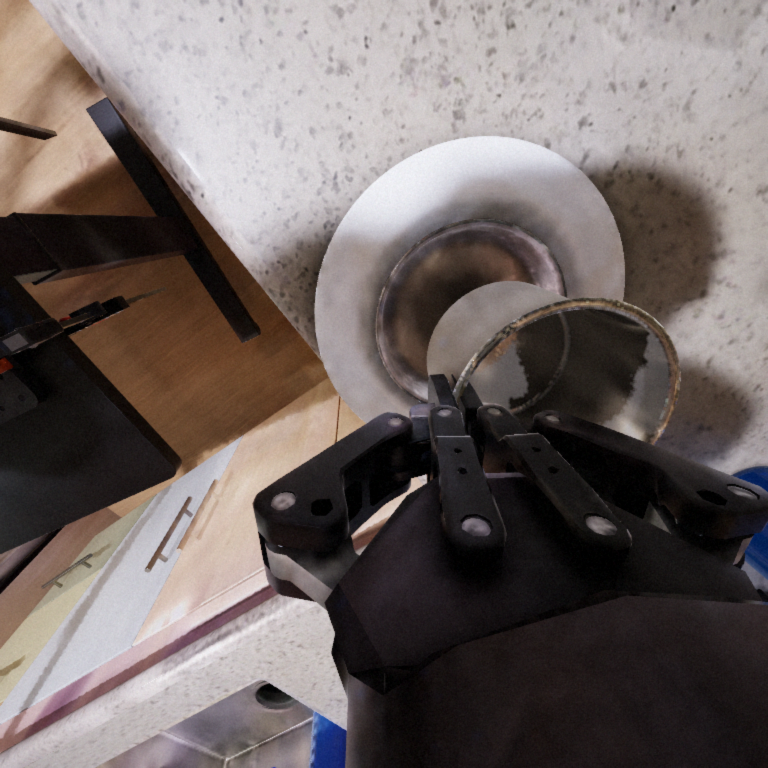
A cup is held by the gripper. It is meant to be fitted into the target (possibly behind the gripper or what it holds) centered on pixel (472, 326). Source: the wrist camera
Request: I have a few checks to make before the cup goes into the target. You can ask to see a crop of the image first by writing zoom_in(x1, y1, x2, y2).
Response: zoom_in(340, 180, 700, 540)
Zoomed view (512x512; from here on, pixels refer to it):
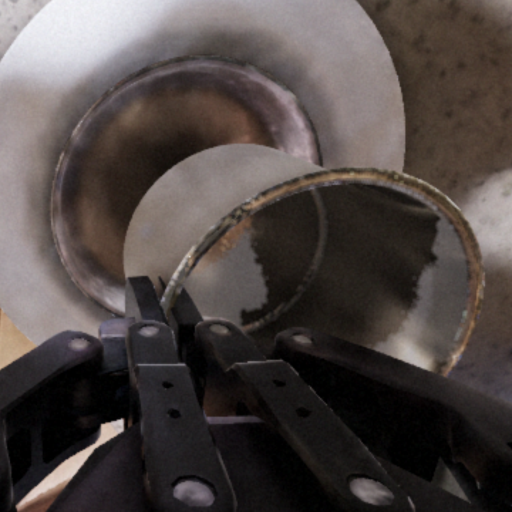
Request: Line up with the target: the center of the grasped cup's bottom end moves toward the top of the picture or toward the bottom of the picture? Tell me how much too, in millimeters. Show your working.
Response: Leading end at [224, 248], target at [188, 207]
Gap along the axis ≈ 24.5 mm
Pushed straight in, it lands at [205, 232]
Its miss has a component of 24.7 px toward the bottom of the picture
Scale that way ≈ 2.0 px/mm
Offset = 24.7 / 2.0 = 12.4 mm
Final answer: Up, 12.4 mm
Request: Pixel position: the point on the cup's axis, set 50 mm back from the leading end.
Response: [274, 295]
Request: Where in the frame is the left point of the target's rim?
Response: [55, 210]
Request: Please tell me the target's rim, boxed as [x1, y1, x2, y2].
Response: [55, 62, 319, 325]
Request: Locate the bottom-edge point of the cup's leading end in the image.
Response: [211, 336]
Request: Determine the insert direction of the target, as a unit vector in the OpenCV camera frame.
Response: [-0.08, -0.41, 0.91]
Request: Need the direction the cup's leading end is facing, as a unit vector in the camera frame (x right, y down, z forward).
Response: [-0.06, -0.41, 0.91]
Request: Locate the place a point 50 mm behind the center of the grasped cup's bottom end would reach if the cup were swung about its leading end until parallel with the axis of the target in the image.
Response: [276, 295]
